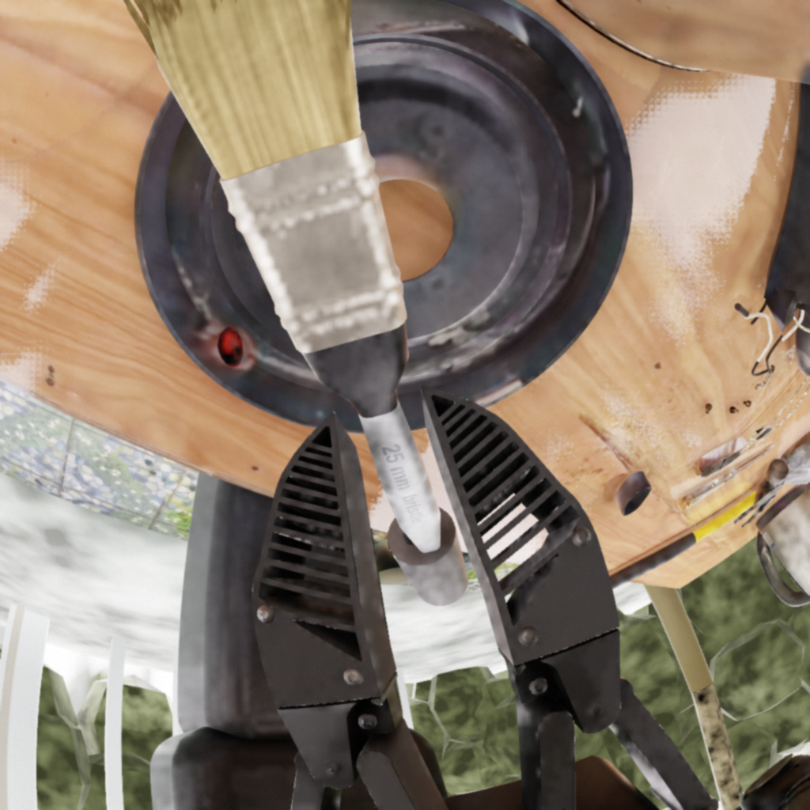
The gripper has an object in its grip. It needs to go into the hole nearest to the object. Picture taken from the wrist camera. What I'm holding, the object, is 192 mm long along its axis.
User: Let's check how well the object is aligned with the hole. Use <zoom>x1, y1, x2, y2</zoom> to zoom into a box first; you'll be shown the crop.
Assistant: <zoom>360, 460, 480, 580</zoom>
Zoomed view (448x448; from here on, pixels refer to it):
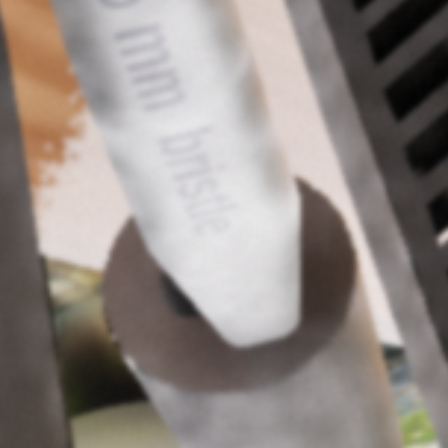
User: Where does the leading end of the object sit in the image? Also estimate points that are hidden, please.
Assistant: (258, 317)
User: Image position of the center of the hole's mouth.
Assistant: (227, 274)
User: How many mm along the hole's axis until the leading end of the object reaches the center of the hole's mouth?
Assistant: 3.4 mm
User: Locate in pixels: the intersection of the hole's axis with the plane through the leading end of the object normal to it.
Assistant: (221, 262)
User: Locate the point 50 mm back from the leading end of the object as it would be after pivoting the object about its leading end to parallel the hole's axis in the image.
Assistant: (161, 77)
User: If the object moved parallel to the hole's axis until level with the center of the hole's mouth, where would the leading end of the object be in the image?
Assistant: (263, 329)
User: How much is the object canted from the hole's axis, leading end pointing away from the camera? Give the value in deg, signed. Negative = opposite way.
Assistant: 5
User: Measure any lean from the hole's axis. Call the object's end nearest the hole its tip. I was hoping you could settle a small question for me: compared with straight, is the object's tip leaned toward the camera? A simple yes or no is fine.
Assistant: No
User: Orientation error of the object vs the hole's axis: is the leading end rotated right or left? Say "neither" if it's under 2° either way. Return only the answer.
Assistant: neither
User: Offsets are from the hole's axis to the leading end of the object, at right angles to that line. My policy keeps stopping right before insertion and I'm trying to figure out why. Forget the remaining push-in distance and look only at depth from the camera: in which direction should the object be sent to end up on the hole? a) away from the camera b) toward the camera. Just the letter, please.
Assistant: a
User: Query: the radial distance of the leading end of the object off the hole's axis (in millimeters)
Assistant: 8.5 mm
